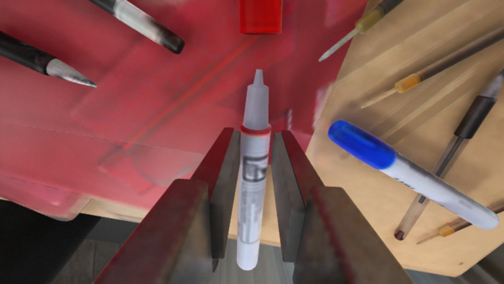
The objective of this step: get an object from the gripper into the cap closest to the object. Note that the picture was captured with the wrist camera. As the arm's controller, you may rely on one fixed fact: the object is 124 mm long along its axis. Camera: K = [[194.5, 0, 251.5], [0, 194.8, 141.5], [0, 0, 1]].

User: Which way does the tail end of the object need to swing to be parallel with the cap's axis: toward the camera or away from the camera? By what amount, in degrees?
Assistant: away, 2°
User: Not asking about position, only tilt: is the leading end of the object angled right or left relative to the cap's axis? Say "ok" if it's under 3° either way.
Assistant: right
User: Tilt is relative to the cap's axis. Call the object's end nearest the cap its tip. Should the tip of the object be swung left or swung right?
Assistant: It should be swung left.
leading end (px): [259, 69]
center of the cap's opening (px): [260, 33]
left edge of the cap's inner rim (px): [242, 34]
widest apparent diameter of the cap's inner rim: 35 px
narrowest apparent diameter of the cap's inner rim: 1 px
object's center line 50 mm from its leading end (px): [251, 171]
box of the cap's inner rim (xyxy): [242, 33, 277, 34]
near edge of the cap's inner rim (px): [260, 33]
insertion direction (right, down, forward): [-0.01, -0.89, -0.46]
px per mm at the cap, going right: 2.6
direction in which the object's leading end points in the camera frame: [0.06, -0.90, -0.43]
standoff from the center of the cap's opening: 12.8 mm
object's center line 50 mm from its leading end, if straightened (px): [258, 169]
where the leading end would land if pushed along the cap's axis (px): [259, 33]
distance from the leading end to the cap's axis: 1.9 mm
